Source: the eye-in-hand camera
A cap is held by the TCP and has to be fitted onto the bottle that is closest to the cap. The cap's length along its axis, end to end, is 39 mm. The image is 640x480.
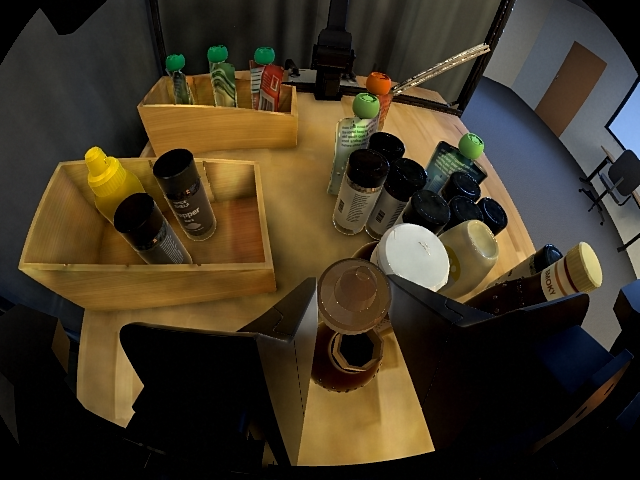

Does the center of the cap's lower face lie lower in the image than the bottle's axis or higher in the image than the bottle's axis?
Higher

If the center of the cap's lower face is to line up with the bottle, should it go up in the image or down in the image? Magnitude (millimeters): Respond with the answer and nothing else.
Down, 18.6 mm

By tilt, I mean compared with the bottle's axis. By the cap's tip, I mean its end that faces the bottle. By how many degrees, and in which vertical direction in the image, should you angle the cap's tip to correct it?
3.6° down

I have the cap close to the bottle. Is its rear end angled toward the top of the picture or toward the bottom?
Bottom

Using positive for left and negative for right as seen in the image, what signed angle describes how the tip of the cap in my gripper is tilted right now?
-7.7°

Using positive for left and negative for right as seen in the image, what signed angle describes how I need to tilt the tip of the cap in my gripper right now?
7.7°

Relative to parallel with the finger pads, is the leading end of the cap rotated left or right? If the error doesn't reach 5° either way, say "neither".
neither
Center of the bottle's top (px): [361, 346]
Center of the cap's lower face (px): [350, 301]
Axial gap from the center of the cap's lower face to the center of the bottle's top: 16.7 mm
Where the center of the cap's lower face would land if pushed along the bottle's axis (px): [343, 310]
